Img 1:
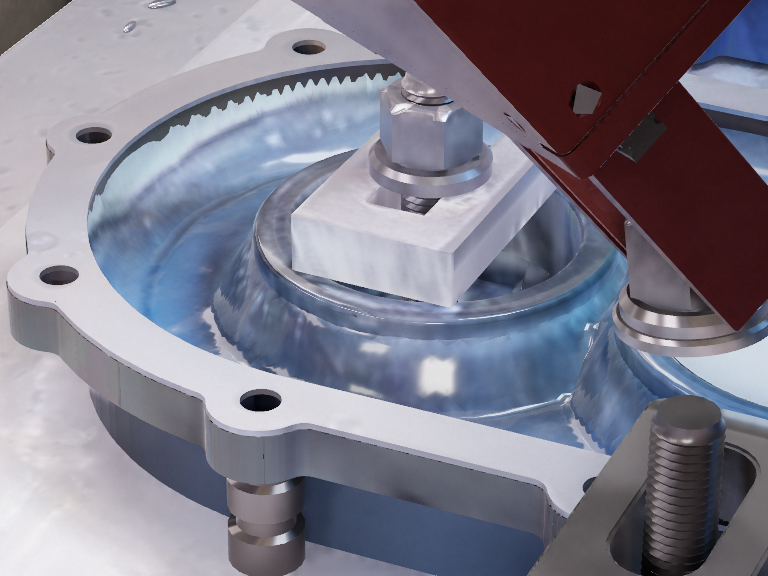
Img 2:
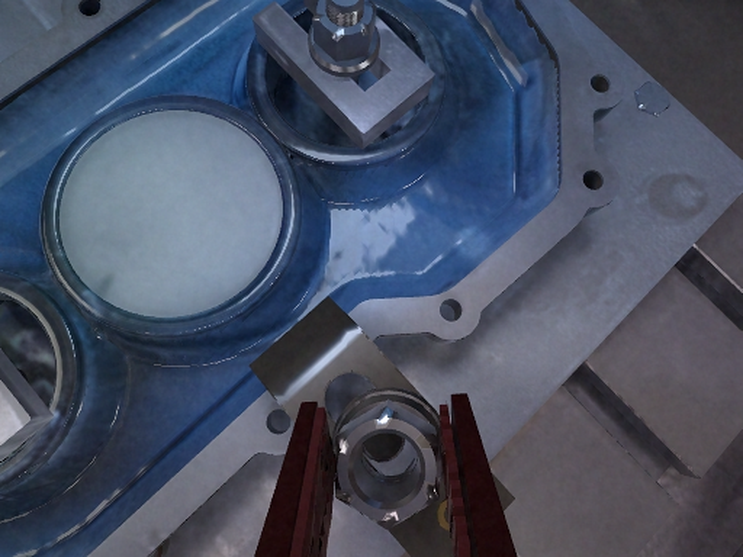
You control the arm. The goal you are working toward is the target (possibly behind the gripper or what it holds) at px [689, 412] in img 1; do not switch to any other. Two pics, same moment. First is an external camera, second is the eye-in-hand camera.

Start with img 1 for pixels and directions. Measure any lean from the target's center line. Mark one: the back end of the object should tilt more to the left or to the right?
right
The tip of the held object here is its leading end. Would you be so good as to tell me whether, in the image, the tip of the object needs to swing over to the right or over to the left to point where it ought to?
It needs to swing 7° over to the left.
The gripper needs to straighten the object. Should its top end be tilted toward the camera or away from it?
toward
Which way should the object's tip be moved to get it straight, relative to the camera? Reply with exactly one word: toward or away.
away
